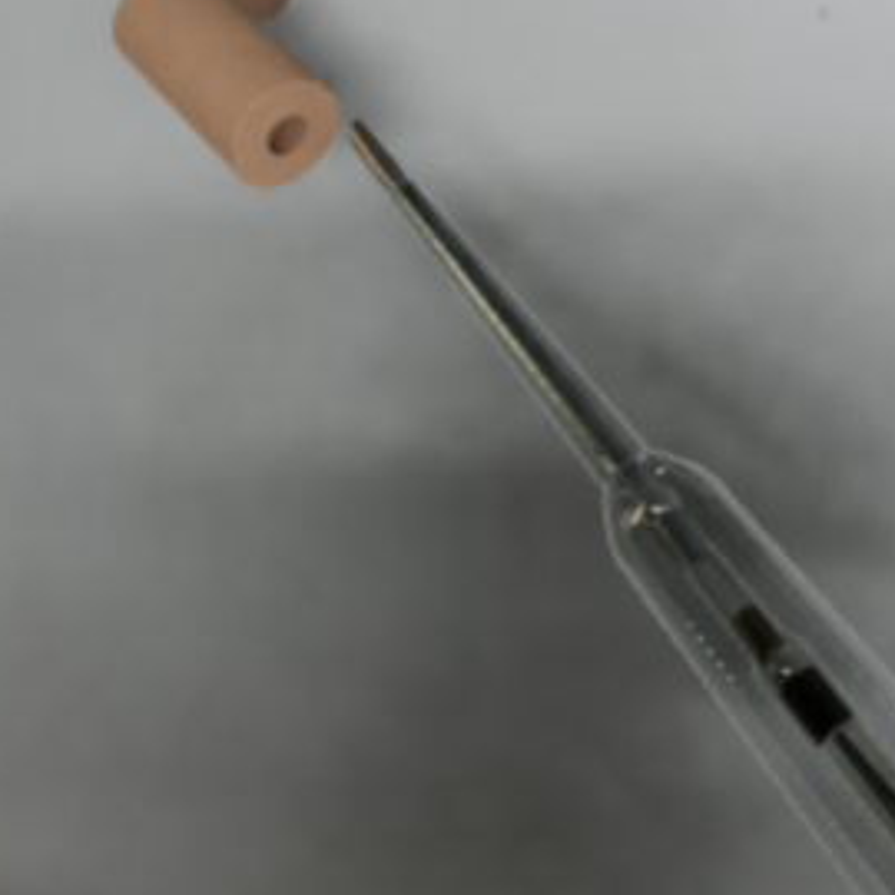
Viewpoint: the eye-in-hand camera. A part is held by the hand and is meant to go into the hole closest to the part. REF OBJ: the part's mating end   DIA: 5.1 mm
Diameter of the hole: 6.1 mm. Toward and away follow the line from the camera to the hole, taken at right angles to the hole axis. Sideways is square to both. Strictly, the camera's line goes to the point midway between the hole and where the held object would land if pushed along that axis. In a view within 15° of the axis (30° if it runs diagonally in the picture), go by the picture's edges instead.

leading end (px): [351, 126]
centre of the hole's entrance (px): [287, 135]
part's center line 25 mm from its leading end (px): [452, 252]
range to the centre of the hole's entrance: 21.2 cm
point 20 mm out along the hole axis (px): [373, 219]
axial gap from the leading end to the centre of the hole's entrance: 0.002 m
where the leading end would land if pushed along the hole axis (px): [341, 117]
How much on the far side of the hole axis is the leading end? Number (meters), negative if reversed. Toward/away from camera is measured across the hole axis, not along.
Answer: 0.005
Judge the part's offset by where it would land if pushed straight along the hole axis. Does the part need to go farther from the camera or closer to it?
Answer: Closer to the camera, by 5 mm.
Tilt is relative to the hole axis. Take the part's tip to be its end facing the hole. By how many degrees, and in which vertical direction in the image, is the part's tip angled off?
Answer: 7° up
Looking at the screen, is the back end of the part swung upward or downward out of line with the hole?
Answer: downward
